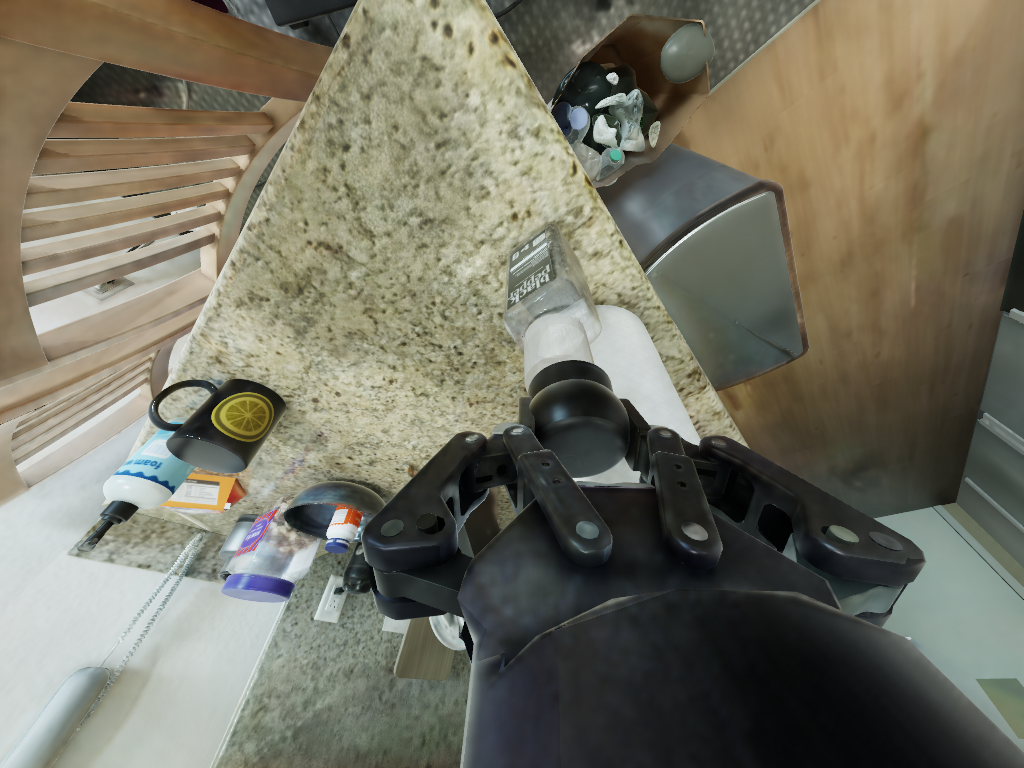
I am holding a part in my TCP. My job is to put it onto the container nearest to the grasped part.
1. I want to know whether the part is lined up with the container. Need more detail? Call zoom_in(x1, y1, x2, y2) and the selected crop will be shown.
zoom_in(440, 320, 620, 500)
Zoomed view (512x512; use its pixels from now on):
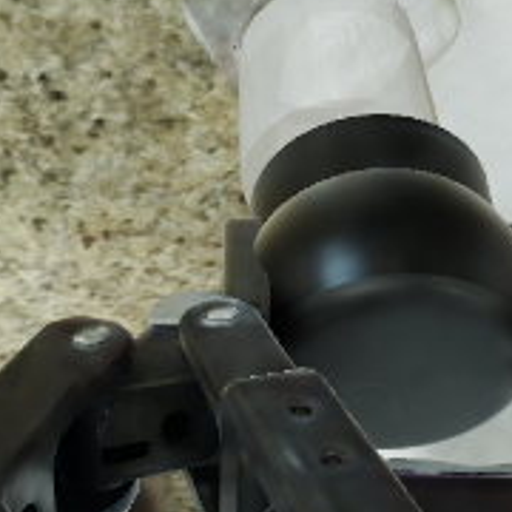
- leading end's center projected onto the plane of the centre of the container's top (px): [364, 189]
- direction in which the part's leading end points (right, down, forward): [0.03, -0.65, 0.75]
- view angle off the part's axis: 43°
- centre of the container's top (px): [343, 177]
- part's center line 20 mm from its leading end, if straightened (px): [379, 284]
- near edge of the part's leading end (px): [354, 114]
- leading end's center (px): [367, 207]
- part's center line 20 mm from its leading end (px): [379, 279]
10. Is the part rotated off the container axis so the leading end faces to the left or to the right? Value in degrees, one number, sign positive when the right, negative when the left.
0
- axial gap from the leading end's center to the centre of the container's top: 5 mm
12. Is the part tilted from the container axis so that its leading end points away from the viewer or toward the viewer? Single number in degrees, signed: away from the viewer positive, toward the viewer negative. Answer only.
4
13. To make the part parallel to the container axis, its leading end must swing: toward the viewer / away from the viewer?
toward
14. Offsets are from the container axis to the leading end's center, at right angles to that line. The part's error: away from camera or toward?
Away from the camera.
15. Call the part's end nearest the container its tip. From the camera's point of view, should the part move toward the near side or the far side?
Toward the near side.
